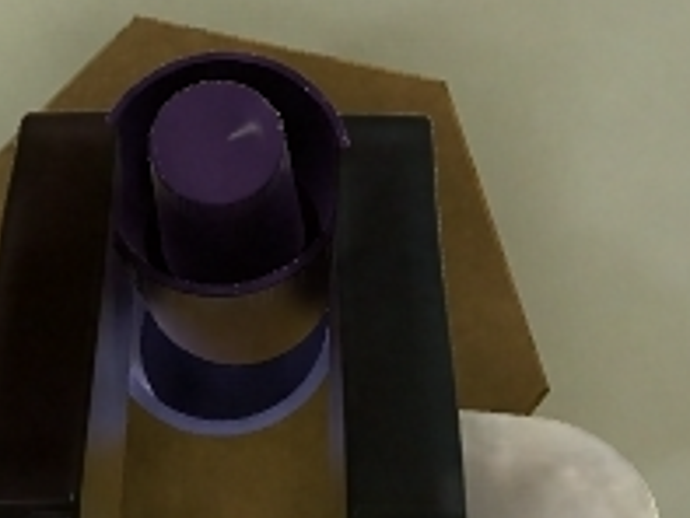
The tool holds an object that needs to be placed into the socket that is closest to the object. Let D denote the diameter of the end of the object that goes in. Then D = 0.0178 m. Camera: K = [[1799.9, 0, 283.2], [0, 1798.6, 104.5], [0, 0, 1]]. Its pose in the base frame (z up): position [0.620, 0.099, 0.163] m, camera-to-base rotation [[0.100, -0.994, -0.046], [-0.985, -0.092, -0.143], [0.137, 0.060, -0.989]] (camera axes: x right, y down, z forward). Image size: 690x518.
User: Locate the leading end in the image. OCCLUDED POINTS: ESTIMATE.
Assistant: (239, 272)

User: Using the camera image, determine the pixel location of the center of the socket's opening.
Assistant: (222, 313)

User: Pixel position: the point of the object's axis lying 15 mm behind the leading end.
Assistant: (228, 209)

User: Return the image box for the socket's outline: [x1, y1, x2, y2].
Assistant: [116, 209, 328, 420]

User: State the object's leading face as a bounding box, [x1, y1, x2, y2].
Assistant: [143, 182, 335, 366]

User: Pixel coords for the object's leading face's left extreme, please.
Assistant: (142, 273)

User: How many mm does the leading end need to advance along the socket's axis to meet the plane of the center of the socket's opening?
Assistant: Can't tell exactly from nearly end-on: roughly 1 to 18 mm. A look from the side would settle it.

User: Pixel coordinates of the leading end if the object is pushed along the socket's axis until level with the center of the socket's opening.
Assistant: (250, 303)

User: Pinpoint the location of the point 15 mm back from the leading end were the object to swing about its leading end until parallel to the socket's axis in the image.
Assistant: (224, 235)

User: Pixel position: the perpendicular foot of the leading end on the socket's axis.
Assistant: (207, 284)

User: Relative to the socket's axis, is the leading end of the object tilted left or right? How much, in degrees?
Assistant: 1° left

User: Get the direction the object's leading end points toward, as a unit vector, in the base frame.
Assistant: [-0.44, -0.20, -0.88]

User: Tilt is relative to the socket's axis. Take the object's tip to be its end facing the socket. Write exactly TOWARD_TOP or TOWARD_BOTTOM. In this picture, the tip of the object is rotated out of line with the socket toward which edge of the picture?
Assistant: TOWARD_BOTTOM

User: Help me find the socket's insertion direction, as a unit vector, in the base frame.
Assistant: [-0.31, -0.21, -0.93]

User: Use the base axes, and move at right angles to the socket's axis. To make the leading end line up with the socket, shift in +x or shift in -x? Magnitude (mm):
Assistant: 1 mm -x

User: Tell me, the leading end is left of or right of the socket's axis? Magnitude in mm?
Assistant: 3 mm right

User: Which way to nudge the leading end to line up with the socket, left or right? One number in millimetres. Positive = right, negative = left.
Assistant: -3

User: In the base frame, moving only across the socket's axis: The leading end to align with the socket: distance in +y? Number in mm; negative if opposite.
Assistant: +2

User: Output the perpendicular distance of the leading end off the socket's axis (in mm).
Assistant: 3
